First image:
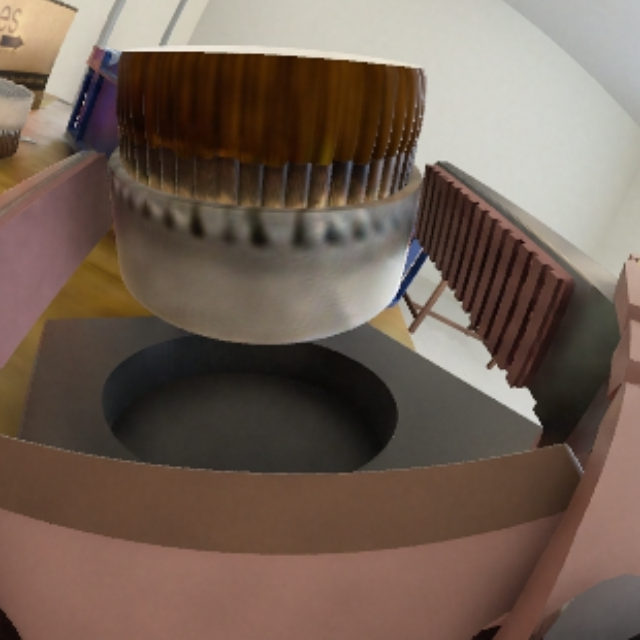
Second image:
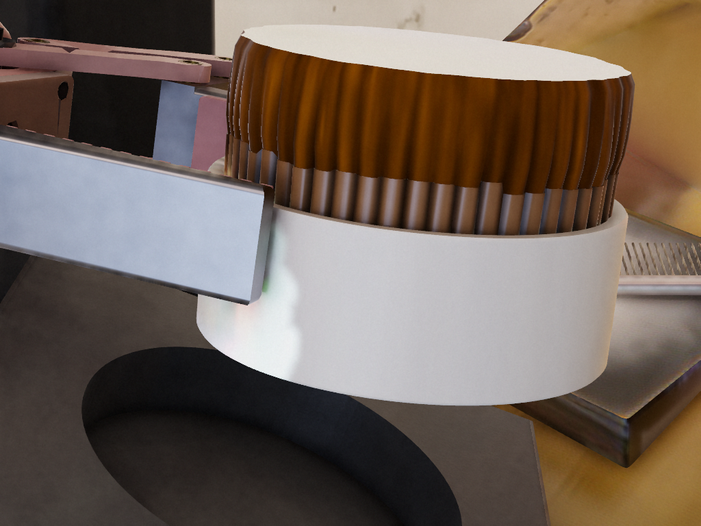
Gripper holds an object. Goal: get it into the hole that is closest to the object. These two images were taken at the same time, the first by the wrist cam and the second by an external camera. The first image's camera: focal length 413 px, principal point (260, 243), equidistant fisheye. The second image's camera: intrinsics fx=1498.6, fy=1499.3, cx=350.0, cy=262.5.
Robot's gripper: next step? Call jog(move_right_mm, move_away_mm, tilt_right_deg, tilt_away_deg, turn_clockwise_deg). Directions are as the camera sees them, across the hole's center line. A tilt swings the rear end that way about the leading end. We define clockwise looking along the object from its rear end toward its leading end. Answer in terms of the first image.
jog(-0.1, -13.8, 1, 18, 0)
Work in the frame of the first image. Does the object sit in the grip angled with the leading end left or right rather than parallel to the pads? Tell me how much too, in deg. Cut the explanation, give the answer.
1 degree left
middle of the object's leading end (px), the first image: (261, 250)
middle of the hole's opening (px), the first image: (250, 389)
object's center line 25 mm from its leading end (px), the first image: (265, 169)
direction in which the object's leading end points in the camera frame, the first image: [-0.05, 0.88, 0.47]
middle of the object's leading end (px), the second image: (400, 334)
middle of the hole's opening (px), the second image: (275, 456)
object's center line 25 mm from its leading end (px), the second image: (413, 212)
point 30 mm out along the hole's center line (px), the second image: (327, 336)
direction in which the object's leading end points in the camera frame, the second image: [-0.10, 0.96, 0.25]
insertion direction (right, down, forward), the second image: [-0.37, 0.86, 0.35]
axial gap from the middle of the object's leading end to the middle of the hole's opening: 38.3 mm
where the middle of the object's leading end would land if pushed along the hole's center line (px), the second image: (330, 489)
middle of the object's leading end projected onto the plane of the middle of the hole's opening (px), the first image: (252, 368)
